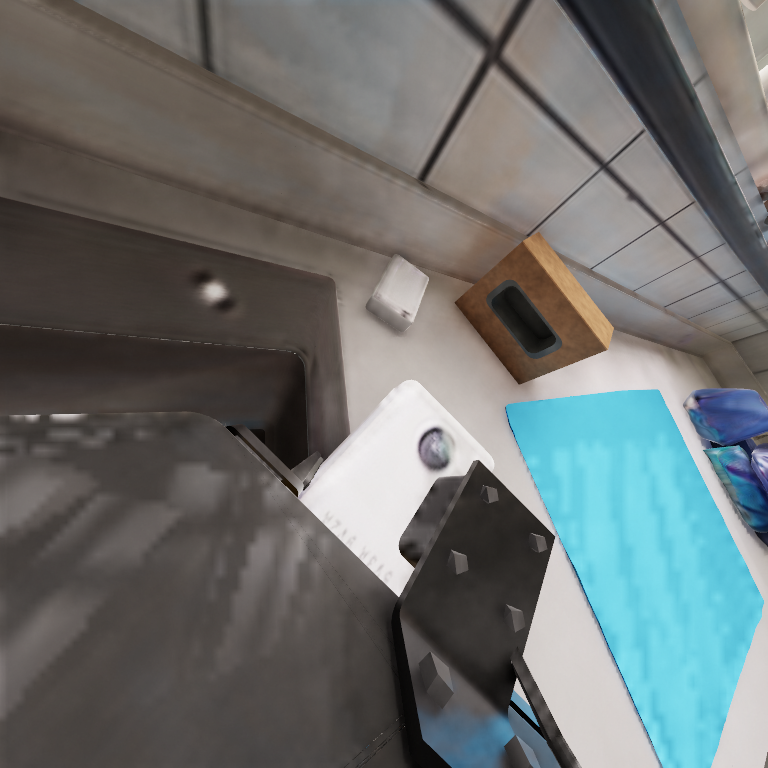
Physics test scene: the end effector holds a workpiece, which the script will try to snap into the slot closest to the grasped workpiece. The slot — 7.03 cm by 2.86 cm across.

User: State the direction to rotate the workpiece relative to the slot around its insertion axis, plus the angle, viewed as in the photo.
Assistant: clockwise, 2°
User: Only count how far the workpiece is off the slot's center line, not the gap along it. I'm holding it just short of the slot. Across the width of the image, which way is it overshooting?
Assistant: To the right.
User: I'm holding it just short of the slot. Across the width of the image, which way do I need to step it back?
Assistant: To the left.
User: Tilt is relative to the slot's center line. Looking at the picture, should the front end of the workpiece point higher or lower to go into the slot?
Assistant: lower
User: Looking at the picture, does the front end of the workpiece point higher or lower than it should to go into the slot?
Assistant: higher
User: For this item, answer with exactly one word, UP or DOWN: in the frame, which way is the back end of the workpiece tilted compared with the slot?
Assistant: DOWN
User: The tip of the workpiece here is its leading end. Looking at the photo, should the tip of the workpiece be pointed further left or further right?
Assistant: It should be pointed further left.
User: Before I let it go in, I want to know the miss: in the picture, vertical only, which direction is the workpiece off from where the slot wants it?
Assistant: Up
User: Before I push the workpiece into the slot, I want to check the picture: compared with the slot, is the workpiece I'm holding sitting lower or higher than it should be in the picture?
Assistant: higher
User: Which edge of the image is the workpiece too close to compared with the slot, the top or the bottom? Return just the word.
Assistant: top
